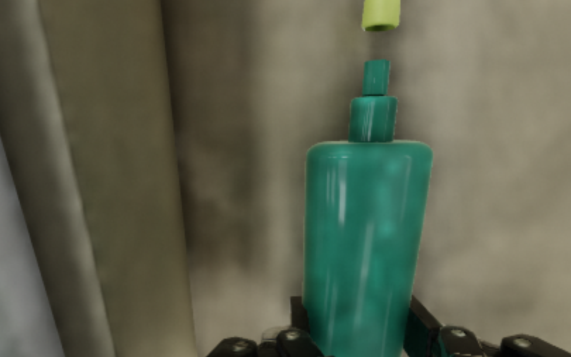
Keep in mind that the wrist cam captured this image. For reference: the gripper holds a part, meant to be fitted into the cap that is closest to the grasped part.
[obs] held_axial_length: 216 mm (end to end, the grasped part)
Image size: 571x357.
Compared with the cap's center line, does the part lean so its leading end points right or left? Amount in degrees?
Left, 0.4 degrees
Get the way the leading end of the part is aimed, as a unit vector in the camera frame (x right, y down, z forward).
[-0.01, -0.92, -0.39]
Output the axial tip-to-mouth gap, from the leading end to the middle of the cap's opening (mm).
10 mm
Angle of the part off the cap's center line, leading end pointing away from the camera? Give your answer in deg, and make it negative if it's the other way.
1.3
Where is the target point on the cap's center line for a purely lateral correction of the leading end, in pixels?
[376, 62]
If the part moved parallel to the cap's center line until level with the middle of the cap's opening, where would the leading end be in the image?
[380, 27]
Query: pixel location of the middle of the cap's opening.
[379, 28]
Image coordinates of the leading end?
[377, 61]
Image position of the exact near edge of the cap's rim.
[380, 24]
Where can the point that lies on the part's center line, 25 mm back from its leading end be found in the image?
[370, 140]
